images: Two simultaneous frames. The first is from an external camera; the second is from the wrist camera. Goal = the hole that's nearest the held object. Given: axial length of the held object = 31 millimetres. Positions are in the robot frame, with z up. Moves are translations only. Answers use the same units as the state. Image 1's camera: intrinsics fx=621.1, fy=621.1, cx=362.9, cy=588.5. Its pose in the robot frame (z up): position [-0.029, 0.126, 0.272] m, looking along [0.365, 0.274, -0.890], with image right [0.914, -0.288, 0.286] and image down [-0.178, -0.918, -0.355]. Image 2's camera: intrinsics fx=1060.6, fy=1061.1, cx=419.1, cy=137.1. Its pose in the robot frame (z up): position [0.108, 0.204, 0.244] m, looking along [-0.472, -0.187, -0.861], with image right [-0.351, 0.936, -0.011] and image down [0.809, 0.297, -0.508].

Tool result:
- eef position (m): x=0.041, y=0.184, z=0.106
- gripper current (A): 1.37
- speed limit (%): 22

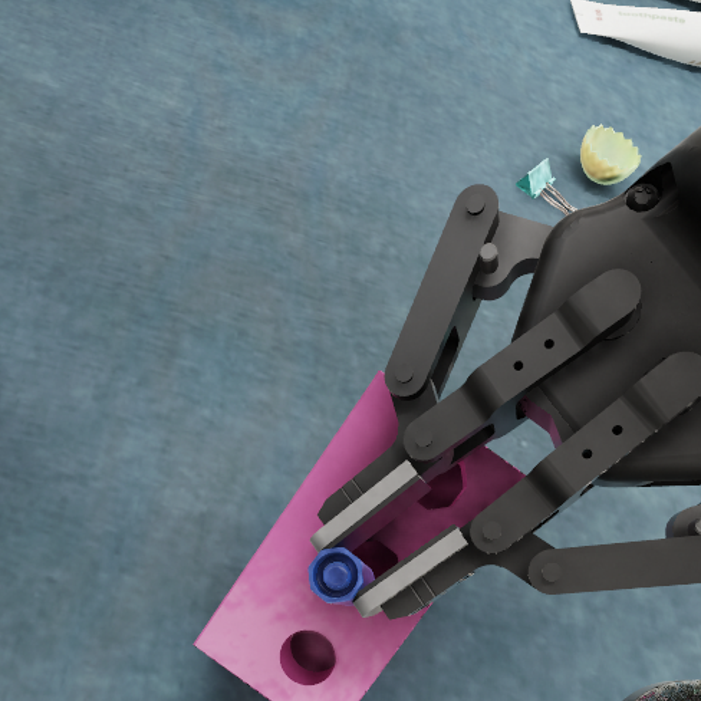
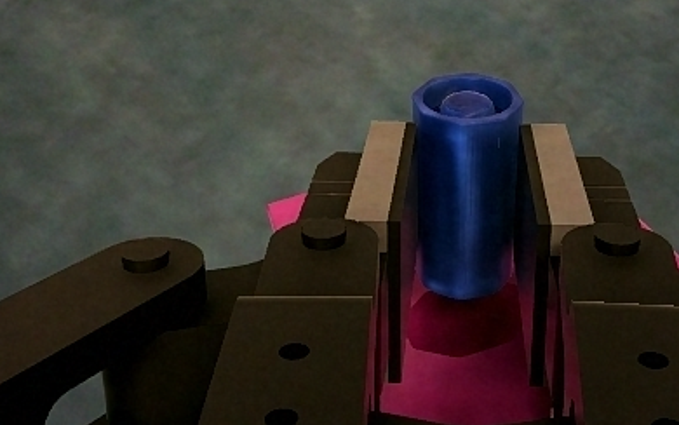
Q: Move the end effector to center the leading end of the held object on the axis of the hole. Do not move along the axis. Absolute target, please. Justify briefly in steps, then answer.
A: Now at x=0.041, y=0.184, z=0.106
Move by x=0.005, y=0.002, z=0.004
x: 0.041 + 0.005 = 0.046
y: 0.184 + 0.002 = 0.186
z: 0.106 + 0.004 = 0.110
Answer: x=0.046, y=0.186, z=0.110

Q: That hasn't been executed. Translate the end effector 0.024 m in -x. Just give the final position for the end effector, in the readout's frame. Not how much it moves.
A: x=0.017, y=0.184, z=0.106
